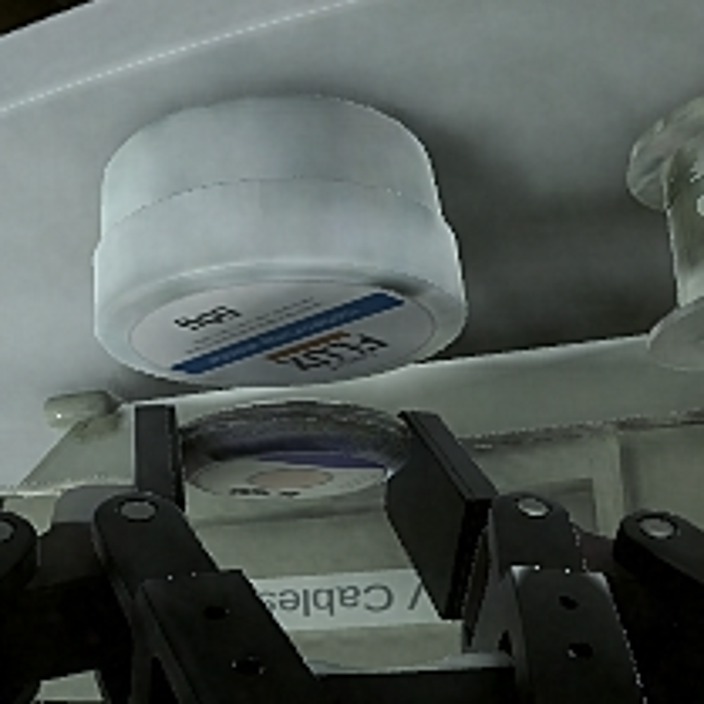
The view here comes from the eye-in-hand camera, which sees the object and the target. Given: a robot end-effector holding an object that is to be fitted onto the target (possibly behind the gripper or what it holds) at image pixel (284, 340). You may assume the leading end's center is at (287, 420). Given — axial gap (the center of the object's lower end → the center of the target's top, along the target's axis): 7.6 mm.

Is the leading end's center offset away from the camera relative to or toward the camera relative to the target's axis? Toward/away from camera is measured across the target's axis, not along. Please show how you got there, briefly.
Leading end at (287, 420), target at (284, 340)
Gap along the axis ≈ 7.6 mm
Pushed straight on, it lands at (285, 379)
Its miss has a component of 38.9 px away from the camera
Scale that way ≈ 1.88 px/mm
Offset = 38.9 / 1.88 = 20.7 mm
Answer: away
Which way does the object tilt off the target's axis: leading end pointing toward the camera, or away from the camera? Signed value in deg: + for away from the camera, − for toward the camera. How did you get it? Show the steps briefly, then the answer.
If it were straight, the object would be seen about 75° from end-on
It's seen about 73° from end-on
Its rear end leans 75 - 73 = 2° toward the camera, so its leading end points away from the camera
Answer: 2
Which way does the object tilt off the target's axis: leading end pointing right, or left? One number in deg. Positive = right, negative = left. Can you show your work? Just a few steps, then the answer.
Leading end at (287, 420)
10 mm back along its center line: (290, 475)
If it were straight, that would be at (290, 475)
The difference has a component of 0.7 px left
At about 5.71 px/mm, that's 0.7 / 5.71 = 0.1 mm
Its rear end leans asin(0.1 / 10) = 1° that way, so its leading end points right
Answer: 1
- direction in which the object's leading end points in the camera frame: [0.00, -0.96, 0.28]
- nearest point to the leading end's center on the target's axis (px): (287, 386)
